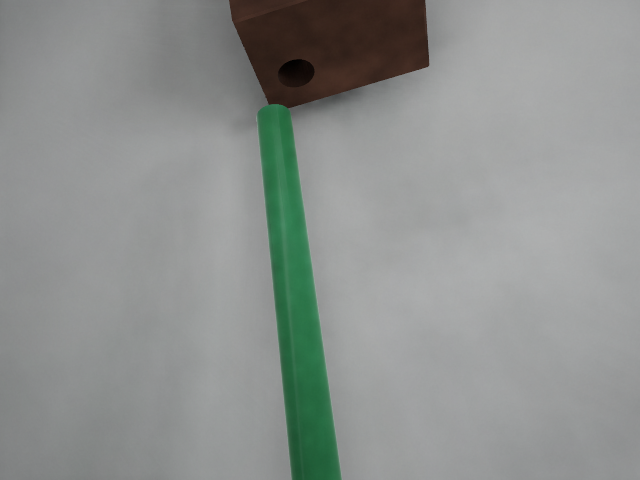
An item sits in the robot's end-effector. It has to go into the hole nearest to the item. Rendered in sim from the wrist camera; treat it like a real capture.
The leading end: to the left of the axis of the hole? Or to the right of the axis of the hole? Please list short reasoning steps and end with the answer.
Leading end at [273, 116], hole at [296, 73]
Gap along the axis ≈ 12.3 mm
Pushed straight in, it lands at [266, 77]
Its miss has a component of 29.9 px left
Scale that way ≈ 4.27 px/mm
Offset = 29.9 / 4.27 = 7.0 mm
Final answer: Left
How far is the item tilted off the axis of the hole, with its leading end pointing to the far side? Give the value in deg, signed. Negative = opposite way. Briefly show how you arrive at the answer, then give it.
Leading end at [273, 116]
50 mm back along its center line: [299, 324]
If it were straight, that would be at [312, 324]
The difference has a component of 1.8 px to the near side
At about 2.11 px/mm, that's 1.8 / 2.11 = 0.9 mm
Its back end leans asin(0.9 / 50) = 1° that way, so its leading end points to the far side
Final answer: 1
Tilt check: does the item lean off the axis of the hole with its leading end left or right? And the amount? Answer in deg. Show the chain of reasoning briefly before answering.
Leading end at [273, 116]
50 mm back along its center line: [299, 324]
If it were straight, that would be at [312, 324]
The difference has a component of 12.6 px left
At about 5.62 px/mm, that's 12.6 / 5.62 = 2.2 mm
Its back end leans asin(2.2 / 50) = 3° that way, so its leading end points right
Final answer: Right, 3°
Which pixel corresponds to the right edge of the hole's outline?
[314, 70]
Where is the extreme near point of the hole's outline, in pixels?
[293, 59]
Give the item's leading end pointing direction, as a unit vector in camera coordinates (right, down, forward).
[-0.13, -0.85, 0.51]
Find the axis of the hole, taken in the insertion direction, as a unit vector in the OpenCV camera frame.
[-0.18, -0.85, 0.50]
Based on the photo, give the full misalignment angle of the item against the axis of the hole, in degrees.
3°
